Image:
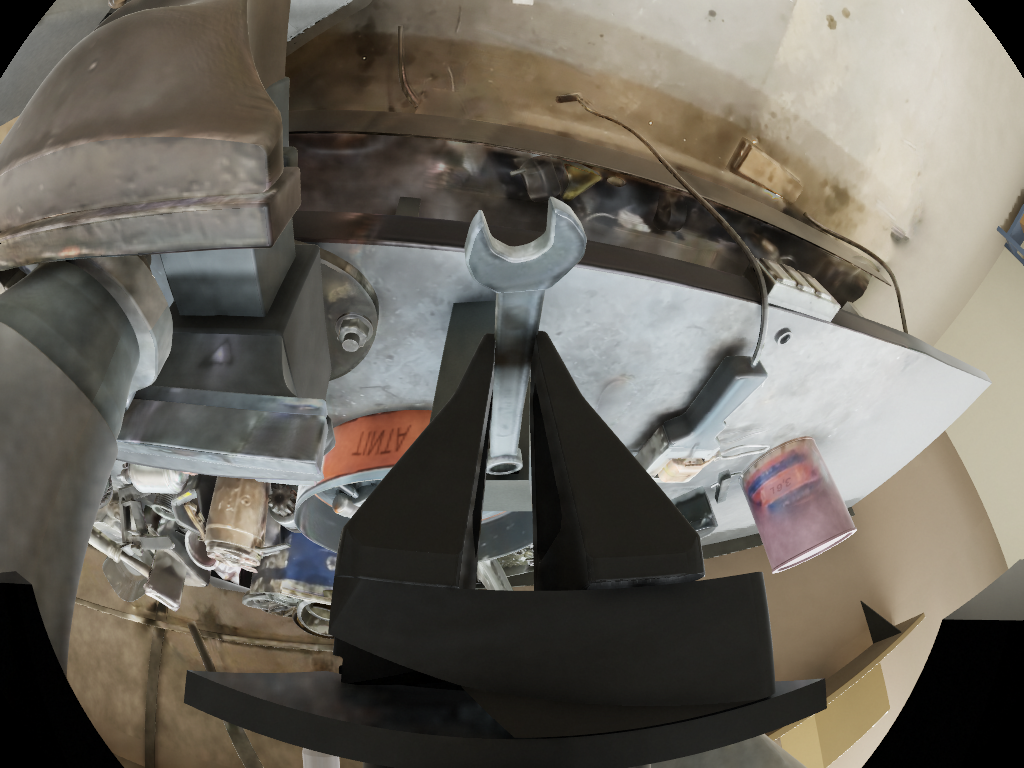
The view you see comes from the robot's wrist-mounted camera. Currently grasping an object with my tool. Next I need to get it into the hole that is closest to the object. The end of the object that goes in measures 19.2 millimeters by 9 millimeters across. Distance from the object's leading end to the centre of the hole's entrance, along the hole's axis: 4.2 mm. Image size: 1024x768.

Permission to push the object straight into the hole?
No. Swing the object's rear end 6 deg left and 11 deg away from the camera, pivoting on its leading end. Roll it 9 deg clockwise, as seen from its rear end. Move the object 1.1 mm left and 3.5 mm away from the camera. Then push it straight in.
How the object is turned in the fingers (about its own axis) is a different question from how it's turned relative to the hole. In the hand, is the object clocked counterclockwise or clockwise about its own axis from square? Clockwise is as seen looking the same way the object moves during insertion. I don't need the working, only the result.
Counterclockwise
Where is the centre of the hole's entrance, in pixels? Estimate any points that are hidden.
(499, 465)
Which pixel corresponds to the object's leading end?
(501, 466)
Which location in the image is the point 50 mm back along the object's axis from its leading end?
(506, 427)
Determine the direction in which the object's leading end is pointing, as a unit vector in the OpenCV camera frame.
[-0.06, 0.50, 0.86]
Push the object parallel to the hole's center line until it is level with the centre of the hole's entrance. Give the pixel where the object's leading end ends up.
(502, 470)
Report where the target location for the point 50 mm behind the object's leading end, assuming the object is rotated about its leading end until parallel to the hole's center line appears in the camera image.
(489, 409)
